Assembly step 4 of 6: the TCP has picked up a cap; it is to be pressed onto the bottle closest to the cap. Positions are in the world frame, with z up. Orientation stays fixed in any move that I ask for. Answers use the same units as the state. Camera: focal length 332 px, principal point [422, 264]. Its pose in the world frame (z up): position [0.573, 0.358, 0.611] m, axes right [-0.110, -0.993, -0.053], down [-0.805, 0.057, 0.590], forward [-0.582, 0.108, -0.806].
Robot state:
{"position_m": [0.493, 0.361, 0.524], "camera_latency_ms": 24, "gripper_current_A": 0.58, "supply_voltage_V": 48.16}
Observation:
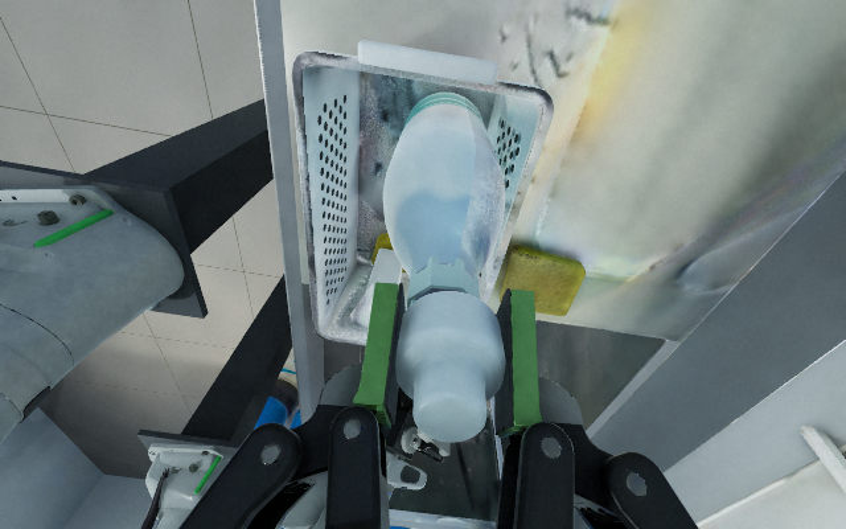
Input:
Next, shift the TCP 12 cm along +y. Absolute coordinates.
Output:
[0.493, 0.481, 0.524]
